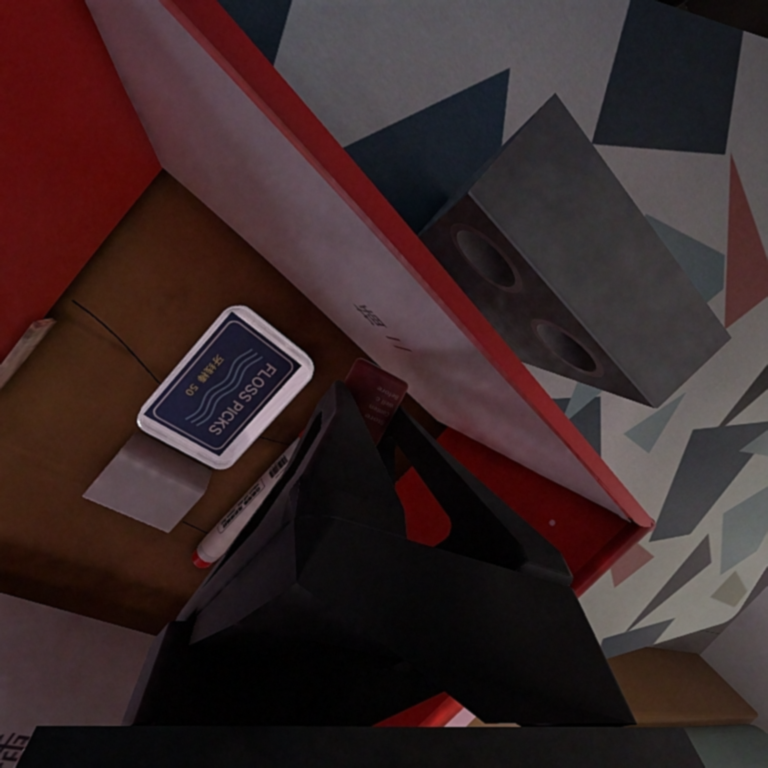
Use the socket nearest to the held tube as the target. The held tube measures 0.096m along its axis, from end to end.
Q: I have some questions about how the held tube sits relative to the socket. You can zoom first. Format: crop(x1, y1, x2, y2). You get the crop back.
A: crop(300, 200, 540, 440)
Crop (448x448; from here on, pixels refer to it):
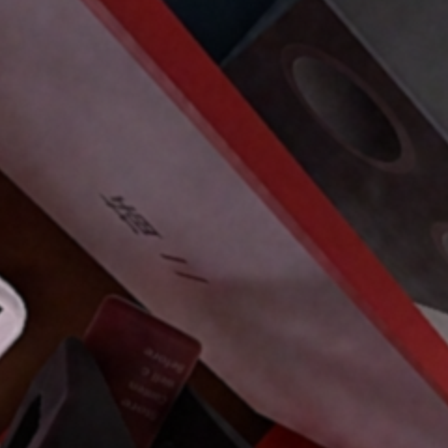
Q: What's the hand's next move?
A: Swing the held tube's tail end 14 deg left and 4 deg to the far side, pivoting on its leading end. Then slide it straight in.
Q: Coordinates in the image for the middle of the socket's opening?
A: (345, 112)
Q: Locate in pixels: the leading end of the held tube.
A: (157, 317)
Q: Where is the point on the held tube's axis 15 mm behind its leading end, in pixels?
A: (122, 382)
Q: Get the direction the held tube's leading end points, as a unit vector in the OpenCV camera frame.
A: [0.48, -0.88, -0.05]
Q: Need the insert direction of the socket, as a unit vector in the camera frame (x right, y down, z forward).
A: [0.67, -0.73, -0.11]
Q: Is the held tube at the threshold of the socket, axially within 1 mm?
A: no
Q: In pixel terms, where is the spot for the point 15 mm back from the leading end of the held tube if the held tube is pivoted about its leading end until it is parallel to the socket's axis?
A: (108, 371)
